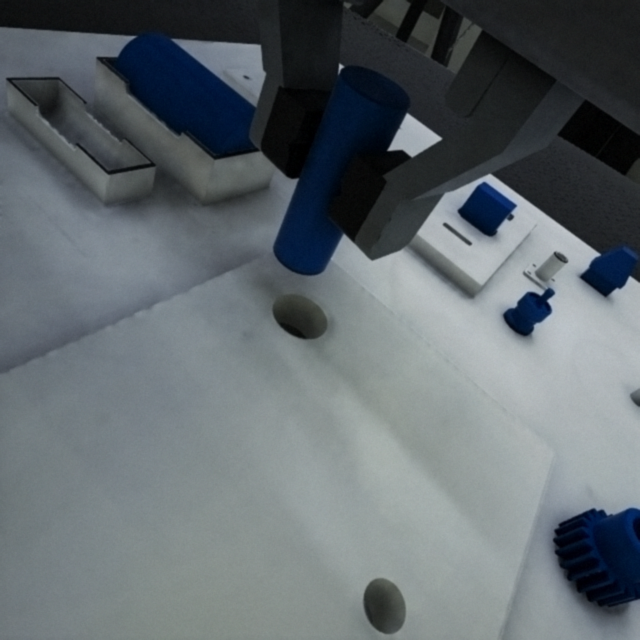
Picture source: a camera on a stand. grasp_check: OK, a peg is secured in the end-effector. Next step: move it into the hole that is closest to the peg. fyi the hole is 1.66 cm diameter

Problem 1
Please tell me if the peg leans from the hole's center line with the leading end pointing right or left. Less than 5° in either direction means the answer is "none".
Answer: none
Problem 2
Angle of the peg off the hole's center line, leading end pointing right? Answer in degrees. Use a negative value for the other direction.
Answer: 1
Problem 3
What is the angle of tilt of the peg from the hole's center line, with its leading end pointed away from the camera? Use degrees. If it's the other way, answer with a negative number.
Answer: 4
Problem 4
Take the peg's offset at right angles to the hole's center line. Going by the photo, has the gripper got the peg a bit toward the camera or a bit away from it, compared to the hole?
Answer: A bit away from the camera, 7.6 mm.
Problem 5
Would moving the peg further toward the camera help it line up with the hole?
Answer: Yes
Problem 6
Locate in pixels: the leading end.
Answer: [300, 255]
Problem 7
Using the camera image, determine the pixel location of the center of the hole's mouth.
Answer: [300, 315]
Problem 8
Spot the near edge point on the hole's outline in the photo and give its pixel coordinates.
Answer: [291, 334]
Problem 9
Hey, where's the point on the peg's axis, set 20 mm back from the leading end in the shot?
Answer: [326, 198]
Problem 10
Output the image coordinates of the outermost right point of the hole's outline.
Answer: [326, 329]
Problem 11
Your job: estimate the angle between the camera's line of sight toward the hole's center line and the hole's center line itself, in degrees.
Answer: 48
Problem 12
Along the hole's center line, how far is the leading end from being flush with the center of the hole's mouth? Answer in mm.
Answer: 13.0 mm
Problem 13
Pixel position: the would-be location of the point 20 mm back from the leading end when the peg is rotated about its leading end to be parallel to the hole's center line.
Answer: [329, 197]
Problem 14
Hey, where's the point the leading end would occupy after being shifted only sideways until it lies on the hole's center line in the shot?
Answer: [318, 284]
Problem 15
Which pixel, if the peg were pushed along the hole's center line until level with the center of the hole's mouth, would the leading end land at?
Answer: [284, 287]
